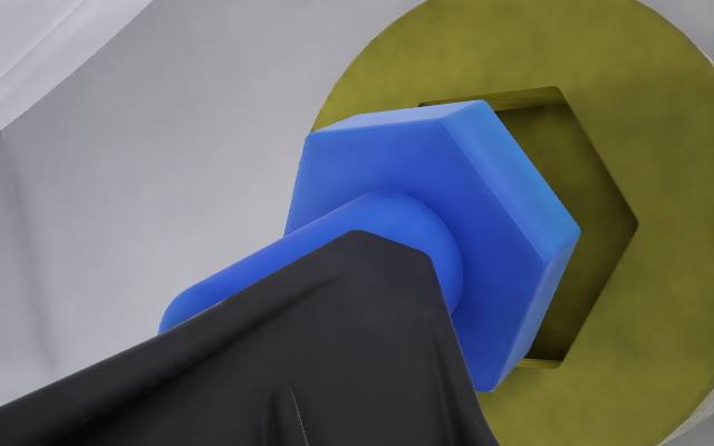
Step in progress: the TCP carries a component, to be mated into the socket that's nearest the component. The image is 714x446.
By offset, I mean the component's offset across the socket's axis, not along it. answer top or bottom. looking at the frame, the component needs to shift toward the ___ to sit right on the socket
top

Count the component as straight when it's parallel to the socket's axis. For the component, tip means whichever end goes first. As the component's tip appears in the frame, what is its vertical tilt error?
Tip tilted up

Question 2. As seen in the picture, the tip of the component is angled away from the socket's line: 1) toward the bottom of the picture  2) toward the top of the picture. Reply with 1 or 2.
2

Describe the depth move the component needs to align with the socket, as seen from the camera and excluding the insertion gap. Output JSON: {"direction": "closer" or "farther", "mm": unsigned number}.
{"direction": "closer", "mm": 1.8}

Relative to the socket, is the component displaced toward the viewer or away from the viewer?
Away from the viewer
